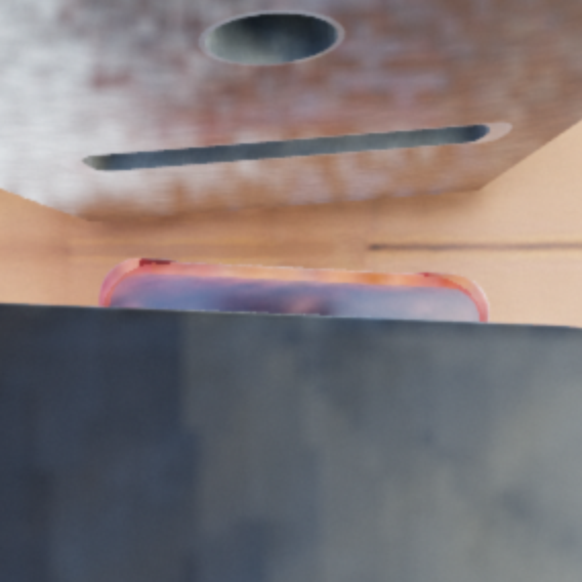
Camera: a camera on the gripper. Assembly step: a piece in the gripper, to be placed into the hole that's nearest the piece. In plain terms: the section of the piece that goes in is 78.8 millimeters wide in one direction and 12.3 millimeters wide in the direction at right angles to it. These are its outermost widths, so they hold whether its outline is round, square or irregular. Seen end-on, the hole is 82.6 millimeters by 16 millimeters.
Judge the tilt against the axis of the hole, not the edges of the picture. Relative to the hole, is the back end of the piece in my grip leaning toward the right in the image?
No
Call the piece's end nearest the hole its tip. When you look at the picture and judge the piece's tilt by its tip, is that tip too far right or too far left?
The tip is too far right.
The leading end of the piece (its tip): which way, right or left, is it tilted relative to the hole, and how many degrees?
Right, 7°
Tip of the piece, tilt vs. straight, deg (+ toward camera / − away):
-2°
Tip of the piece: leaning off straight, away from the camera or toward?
Away
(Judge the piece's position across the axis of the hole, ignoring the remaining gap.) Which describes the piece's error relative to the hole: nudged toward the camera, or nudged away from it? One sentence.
It's nudged toward the camera.
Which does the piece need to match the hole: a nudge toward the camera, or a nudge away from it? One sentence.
It needs a nudge away from the camera.
